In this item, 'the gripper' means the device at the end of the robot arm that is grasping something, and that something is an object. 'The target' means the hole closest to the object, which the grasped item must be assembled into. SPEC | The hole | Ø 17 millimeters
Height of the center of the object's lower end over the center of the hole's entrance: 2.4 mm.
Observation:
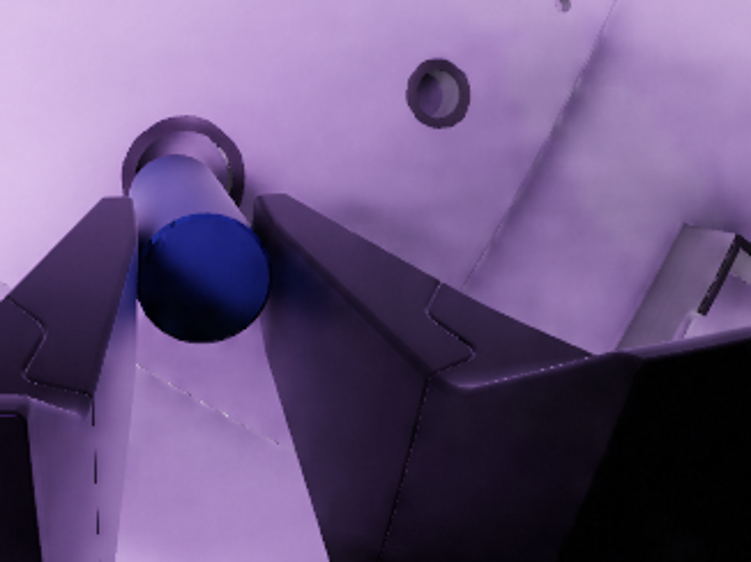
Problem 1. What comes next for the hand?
Tilt the object's tail end 2° to the left and 5° toward the top of the picture, pivoting on its leading end. Shift the object 2 mm to the right and 3 mm toward the top of the picture. Then slide it straight in.
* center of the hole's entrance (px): [183, 180]
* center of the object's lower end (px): [174, 200]
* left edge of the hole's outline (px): [134, 180]
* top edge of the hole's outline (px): [183, 130]
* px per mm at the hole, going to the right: 5.7
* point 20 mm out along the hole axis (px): [189, 189]
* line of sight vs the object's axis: 12°
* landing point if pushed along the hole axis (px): [174, 198]
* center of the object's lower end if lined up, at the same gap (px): [184, 181]
